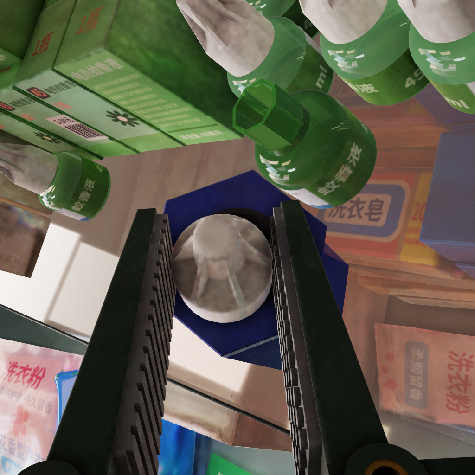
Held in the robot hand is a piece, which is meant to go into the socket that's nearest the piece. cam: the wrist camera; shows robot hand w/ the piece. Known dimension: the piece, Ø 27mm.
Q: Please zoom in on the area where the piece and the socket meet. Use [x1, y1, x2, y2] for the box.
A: [90, 170, 300, 380]
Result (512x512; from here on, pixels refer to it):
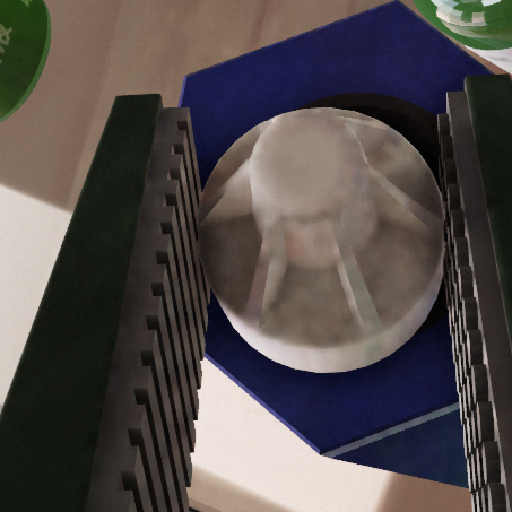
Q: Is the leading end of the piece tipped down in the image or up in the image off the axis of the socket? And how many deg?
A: down, 2.8°
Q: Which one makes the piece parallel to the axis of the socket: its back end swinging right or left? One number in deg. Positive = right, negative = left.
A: 0.4
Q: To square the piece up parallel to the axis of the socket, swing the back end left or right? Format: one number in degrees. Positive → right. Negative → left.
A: 0.4
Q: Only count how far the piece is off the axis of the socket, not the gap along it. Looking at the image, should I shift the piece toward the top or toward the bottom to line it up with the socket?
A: Shift it toward the top of the image.
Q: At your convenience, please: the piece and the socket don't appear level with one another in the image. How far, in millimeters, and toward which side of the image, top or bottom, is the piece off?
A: Toward the bottom, 5.9 mm
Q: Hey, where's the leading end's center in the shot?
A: (327, 256)
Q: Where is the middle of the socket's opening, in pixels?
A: (360, 216)
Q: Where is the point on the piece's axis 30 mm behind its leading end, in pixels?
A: (312, 188)
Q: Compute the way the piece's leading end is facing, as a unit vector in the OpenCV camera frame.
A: [0.02, 0.28, 0.96]
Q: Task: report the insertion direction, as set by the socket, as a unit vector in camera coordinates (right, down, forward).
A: [0.02, 0.23, 0.97]
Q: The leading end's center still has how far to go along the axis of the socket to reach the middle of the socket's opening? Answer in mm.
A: Unclear when looking along the axis: about 1 to 18 mm. A side view would settle it.
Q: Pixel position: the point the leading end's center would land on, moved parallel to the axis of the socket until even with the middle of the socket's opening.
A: (329, 264)
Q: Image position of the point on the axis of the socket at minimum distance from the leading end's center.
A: (359, 207)
